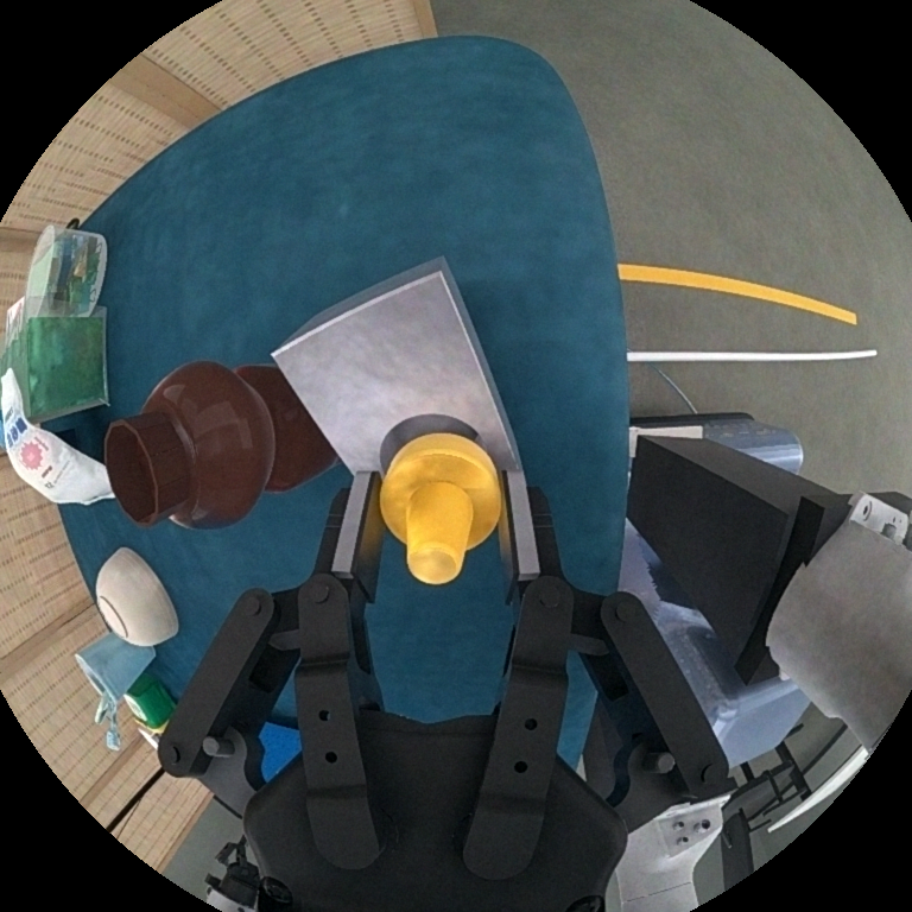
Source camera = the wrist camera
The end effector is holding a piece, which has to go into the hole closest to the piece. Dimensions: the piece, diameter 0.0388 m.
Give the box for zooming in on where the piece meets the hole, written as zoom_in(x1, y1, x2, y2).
zoom_in(300, 430, 590, 720)
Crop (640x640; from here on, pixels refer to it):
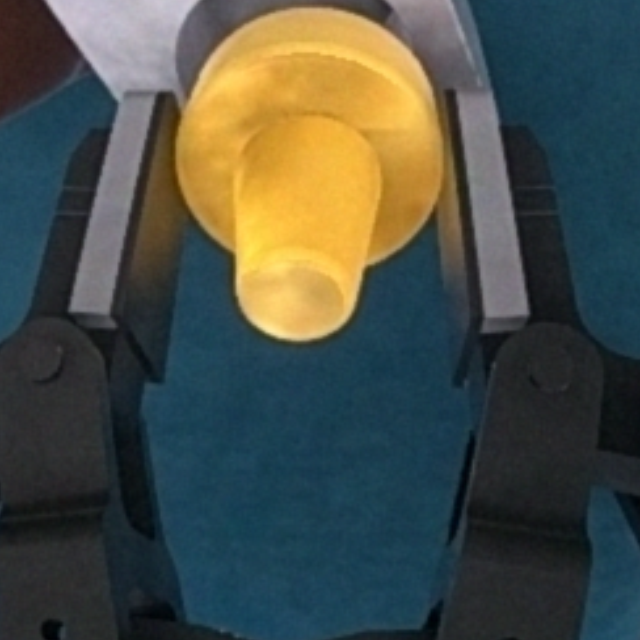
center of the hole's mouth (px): (293, 67)
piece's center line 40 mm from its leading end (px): (298, 275)
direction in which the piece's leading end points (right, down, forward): [0.01, -0.39, 0.92]
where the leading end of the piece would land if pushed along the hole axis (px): (314, 86)
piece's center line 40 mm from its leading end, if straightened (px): (310, 332)
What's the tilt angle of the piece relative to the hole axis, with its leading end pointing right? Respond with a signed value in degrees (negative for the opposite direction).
2
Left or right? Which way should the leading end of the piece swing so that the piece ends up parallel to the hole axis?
left
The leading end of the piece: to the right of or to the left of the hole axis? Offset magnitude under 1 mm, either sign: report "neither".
right
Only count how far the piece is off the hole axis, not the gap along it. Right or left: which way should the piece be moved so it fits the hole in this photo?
left
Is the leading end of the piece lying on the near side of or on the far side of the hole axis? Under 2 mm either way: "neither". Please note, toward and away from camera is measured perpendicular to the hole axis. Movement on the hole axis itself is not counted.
far side
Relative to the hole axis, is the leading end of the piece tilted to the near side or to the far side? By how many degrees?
far side, 15°
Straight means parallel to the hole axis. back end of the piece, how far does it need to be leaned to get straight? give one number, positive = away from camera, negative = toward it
+15°
